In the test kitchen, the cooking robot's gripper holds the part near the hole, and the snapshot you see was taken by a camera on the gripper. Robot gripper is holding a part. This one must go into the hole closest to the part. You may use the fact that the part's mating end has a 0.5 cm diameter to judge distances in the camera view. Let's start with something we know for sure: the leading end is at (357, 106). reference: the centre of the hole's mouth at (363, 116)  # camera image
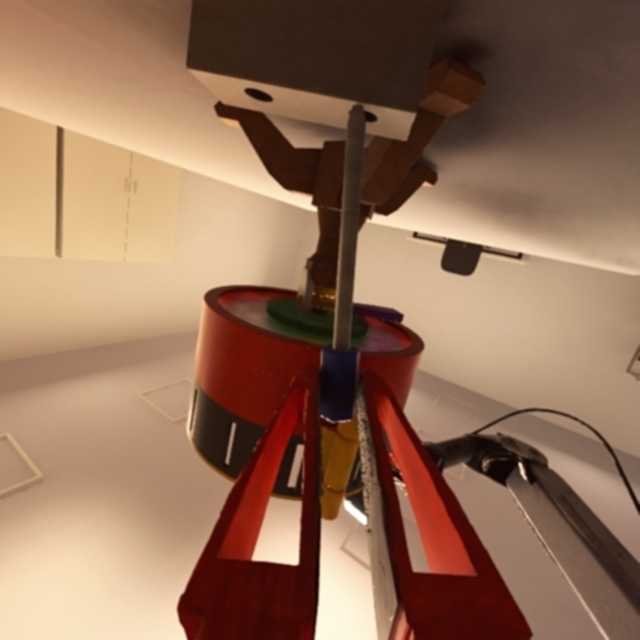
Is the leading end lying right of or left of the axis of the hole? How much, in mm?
left, 2.0 mm

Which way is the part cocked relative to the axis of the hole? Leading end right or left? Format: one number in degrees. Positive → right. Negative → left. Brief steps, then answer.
Leading end at (357, 106)
50 mm back along its center line: (344, 296)
If it were straight, that would be at (316, 291)
The difference has a component of 28.9 px right
At about 3.36 px/mm, that's 28.9 / 3.36 = 8.6 mm
Its back end leans asin(8.6 / 50) = 10° that way, so its leading end points left
=> -10

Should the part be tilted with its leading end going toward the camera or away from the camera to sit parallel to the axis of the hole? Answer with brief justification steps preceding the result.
If it were straight, the part would be seen about 71° from end-on
It's seen about 69° from end-on
Its back end leans 71 - 69 = 2° toward the camera, so its leading end points away from the camera
=> toward

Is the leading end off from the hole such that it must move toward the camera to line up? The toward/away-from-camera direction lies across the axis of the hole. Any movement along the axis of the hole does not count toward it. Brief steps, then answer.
Leading end at (357, 106), hole at (363, 116)
Gap along the axis ≈ 1.2 mm
Pushed straight in, it lands at (358, 101)
Its miss has a component of 13.0 px toward the camera
Scale that way ≈ 1.43 px/mm
Offset = 13.0 / 1.43 = 9.1 mm
=> no
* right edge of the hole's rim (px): (377, 119)
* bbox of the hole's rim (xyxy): [348, 109, 377, 122]
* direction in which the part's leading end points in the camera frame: [0.05, -0.98, -0.21]
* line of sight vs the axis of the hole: 72°
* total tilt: 10°
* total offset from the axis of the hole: 9.3 mm
